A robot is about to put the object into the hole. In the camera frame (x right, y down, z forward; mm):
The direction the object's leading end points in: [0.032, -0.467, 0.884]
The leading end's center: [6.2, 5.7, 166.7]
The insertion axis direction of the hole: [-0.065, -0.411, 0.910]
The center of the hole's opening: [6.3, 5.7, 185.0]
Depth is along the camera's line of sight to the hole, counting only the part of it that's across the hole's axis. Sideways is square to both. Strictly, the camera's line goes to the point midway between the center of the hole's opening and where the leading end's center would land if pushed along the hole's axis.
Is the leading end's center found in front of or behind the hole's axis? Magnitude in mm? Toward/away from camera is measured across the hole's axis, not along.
in front, 7.6 mm
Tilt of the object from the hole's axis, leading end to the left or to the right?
right
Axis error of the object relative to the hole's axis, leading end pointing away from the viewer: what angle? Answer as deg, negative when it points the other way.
-2.4
